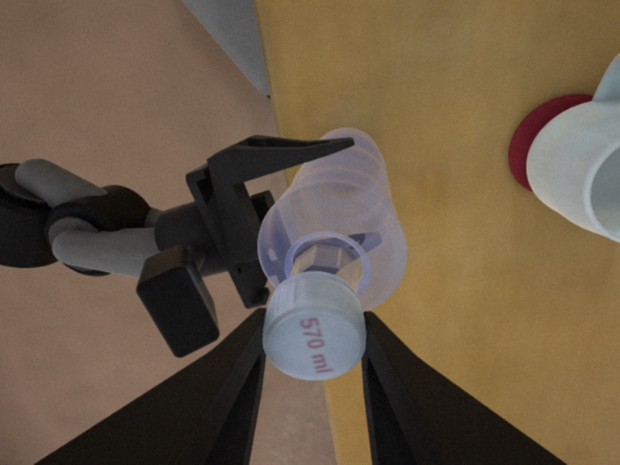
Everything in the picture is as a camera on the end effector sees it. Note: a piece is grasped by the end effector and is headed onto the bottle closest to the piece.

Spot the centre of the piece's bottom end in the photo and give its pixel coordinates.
(314, 307)

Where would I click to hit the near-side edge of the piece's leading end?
(321, 270)

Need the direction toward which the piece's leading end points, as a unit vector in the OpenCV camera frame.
[0.02, -0.46, 0.89]

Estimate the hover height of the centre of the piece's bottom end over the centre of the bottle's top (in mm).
9.5 mm

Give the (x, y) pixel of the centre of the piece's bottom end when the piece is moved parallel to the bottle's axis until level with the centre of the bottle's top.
(317, 292)

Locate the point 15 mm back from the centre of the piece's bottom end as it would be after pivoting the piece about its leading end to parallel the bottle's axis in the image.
(308, 335)

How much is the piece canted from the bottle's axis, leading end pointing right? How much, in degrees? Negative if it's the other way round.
-7

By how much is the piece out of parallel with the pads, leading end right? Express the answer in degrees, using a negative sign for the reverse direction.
0

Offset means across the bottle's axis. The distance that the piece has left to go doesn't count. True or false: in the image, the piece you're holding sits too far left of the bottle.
True

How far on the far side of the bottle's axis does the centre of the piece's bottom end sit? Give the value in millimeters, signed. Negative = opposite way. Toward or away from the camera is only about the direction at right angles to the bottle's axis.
0.3
